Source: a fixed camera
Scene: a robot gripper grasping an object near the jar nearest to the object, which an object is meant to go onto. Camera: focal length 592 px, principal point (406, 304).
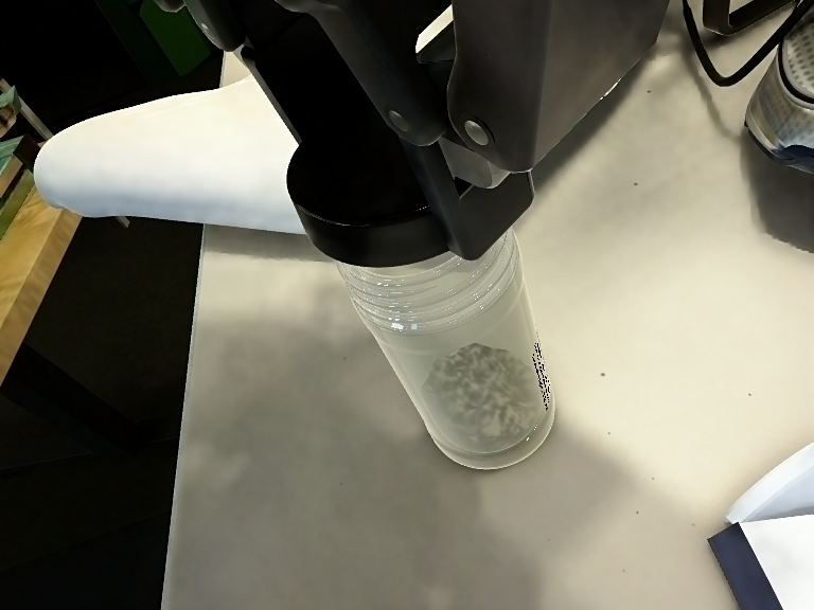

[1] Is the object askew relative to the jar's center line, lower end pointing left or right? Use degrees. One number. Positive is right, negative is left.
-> -5

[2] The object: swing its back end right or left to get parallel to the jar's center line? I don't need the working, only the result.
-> left

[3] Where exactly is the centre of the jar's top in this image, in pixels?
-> (413, 218)

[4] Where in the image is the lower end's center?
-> (401, 193)

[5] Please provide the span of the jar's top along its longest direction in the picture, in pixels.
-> 171

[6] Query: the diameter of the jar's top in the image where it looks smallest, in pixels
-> 109

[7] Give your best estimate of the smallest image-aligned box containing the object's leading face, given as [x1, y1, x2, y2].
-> [303, 132, 505, 268]

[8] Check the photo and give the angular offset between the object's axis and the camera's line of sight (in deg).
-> 53

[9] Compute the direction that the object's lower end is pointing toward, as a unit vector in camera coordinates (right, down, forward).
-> [0.21, 0.64, 0.74]

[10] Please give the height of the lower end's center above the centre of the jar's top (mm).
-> 9

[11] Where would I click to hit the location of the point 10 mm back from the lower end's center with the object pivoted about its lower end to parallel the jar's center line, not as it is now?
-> (388, 160)

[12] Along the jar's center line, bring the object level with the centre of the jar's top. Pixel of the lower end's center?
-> (412, 218)
